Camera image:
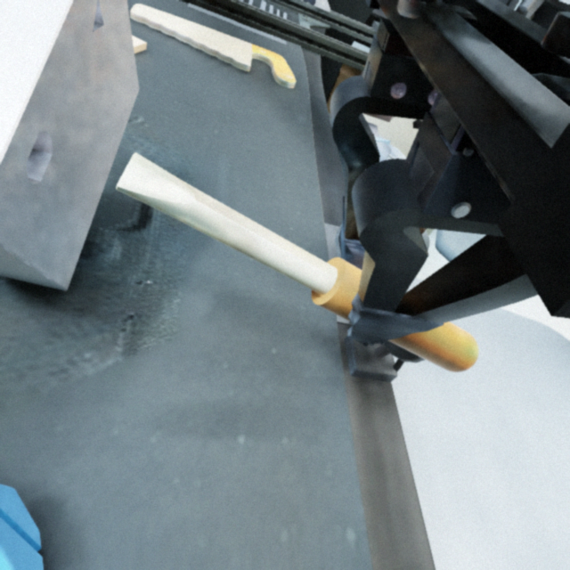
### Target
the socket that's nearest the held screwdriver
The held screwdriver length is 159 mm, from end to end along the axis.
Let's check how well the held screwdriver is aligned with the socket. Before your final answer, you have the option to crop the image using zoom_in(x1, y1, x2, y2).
zoom_in(10, 0, 350, 340)
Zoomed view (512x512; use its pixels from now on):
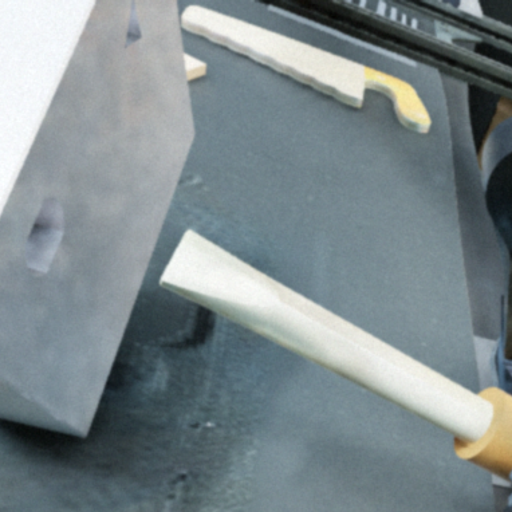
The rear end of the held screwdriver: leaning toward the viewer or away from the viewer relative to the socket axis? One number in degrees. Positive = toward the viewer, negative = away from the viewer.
-10
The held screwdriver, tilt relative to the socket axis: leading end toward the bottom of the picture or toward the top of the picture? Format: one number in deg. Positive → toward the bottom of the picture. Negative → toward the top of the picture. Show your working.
Leading end at (173, 256)
50 mm back along its center line: (388, 373)
If it were straight, that would be at (416, 330)
The difference has a component of 50.2 px toward the bottom of the picture
At about 4.57 px/mm, that's 50.2 / 4.57 = 11.0 mm
Its rear end leans asin(11.0 / 50) = 13° that way, so its leading end points toward the top of the picture
=> -13
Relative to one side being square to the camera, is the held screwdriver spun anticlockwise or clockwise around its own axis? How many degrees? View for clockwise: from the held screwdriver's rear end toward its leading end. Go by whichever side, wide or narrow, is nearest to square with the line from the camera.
Clockwise, 22 deg
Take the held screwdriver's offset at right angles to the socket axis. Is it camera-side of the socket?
Yes.
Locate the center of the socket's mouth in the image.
(45, 237)
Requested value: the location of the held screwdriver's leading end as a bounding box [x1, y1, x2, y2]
[157, 227, 188, 285]
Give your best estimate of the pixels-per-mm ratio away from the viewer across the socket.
2.5
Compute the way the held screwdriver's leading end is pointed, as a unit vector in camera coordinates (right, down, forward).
[-0.82, -0.42, -0.40]
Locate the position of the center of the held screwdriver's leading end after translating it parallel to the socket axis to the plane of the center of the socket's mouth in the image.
(42, 216)
